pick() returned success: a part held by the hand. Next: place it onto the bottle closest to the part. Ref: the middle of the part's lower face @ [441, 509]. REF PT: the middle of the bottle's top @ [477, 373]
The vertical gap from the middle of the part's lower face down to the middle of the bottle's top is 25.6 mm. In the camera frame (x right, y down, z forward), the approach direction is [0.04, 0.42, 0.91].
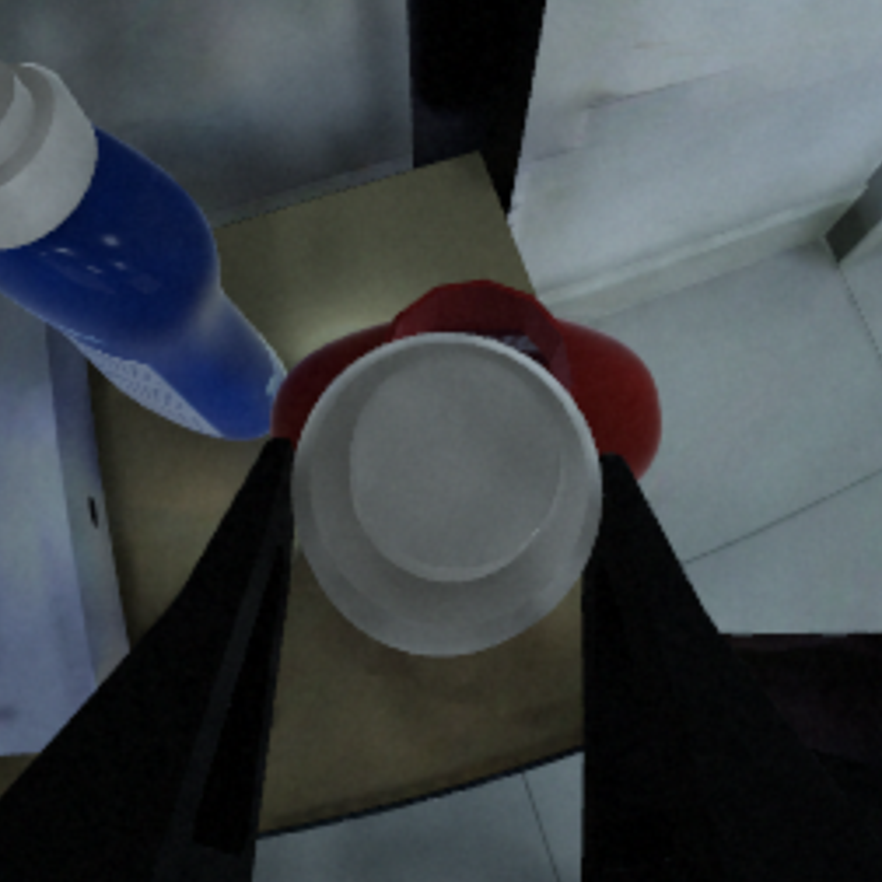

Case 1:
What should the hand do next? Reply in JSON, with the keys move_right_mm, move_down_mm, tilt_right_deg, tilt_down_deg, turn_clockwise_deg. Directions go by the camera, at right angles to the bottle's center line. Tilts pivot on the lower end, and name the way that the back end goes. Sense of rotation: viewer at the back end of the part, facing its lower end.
{"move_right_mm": 8.1, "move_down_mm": -29.8, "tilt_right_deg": -2, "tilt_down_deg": 4, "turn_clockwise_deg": 0}
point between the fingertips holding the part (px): [444, 467]
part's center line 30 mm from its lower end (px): [452, 464]
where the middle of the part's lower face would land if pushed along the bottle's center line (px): [439, 524]
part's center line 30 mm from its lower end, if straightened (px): [445, 482]
